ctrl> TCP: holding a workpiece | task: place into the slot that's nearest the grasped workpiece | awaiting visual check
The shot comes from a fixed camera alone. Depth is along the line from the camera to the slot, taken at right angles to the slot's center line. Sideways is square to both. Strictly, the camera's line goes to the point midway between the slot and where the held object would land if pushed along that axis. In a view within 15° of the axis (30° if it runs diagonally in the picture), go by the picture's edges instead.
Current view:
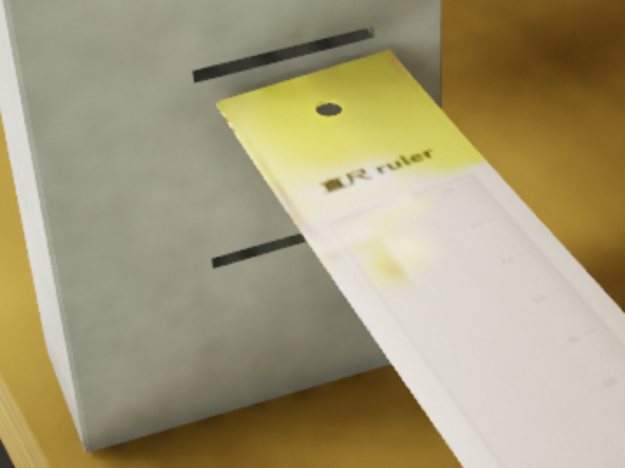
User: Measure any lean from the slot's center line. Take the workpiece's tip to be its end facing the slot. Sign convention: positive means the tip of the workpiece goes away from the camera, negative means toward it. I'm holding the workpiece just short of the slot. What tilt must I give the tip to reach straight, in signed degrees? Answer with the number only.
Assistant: 4
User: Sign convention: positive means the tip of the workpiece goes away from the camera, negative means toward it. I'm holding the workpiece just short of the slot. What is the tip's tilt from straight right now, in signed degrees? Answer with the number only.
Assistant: -4
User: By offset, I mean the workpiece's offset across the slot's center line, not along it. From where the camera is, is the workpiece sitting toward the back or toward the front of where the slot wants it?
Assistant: back
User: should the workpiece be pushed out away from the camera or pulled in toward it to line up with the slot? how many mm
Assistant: pulled in toward the camera, 3 mm
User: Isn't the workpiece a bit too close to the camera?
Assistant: No
